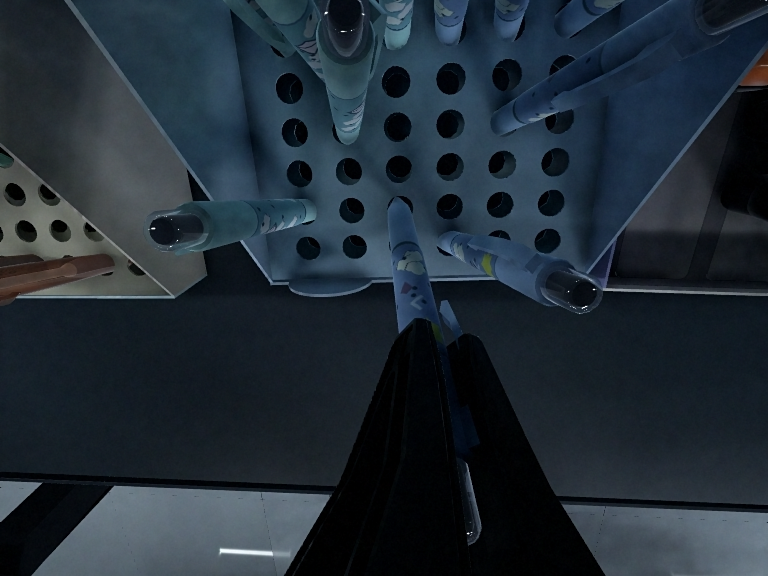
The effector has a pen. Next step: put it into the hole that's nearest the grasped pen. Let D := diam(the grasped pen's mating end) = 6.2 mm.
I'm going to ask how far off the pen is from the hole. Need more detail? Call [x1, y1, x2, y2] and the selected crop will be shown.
[350, 150, 450, 250]
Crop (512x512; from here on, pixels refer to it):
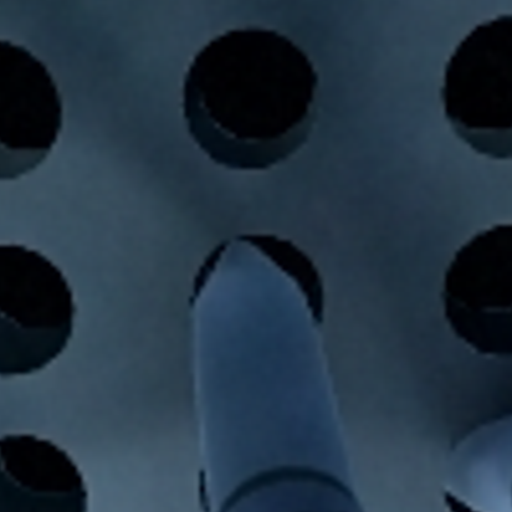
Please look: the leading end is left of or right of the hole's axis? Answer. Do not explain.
left
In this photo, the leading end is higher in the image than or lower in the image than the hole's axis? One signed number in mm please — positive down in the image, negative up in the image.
-4.5
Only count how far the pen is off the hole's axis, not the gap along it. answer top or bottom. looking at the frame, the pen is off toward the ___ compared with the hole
top
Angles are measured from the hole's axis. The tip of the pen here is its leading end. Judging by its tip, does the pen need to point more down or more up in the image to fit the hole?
down
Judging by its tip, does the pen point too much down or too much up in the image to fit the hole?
up
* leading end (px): [238, 251]
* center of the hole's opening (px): [257, 302]
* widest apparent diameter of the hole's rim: 133 px
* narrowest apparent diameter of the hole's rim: 132 px
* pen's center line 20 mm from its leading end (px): [256, 347]
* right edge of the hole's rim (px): [324, 302]
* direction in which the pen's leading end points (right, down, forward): [-0.04, -0.56, 0.83]
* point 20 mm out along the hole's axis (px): [246, 347]
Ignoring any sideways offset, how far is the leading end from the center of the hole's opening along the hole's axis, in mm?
Can't tell exactly when looking along the axis: probably 0 to 8 mm. A side view would help.
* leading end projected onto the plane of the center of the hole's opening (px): [239, 249]
